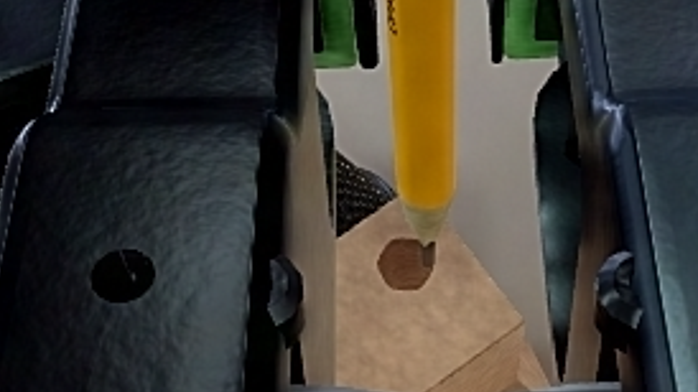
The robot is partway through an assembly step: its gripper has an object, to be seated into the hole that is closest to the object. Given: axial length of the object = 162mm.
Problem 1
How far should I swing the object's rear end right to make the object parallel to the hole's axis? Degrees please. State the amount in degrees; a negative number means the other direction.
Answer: -1
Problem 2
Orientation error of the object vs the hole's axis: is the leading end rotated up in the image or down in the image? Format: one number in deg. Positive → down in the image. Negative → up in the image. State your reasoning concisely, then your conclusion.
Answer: Leading end at (428, 265)
50 mm back along its center line: (423, 92)
If it were straight, that would be at (418, 154)
The difference has a component of 62.9 px up in the image
At about 8.24 px/mm, that's 62.9 / 8.24 = 7.6 mm
Its rear end leans asin(7.6 / 50) = 9° that way, so its leading end points down in the image
Final answer: 9
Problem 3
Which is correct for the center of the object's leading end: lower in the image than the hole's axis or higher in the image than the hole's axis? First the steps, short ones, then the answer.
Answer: Leading end at (428, 265), hole at (405, 264)
Gap along the axis ≈ 5.5 mm
Pushed straight in, it lands at (429, 274)
Its miss has a component of 11.3 px down in the image
Scale that way ≈ 6.78 px/mm
Offset = 11.3 / 6.78 = 1.7 mm
Final answer: lower
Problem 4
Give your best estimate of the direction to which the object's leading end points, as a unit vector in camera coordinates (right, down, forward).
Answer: [0.10, 0.54, 0.83]
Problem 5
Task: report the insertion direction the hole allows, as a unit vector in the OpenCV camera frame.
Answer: [0.12, 0.41, 0.90]
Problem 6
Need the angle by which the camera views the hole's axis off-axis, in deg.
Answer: 15
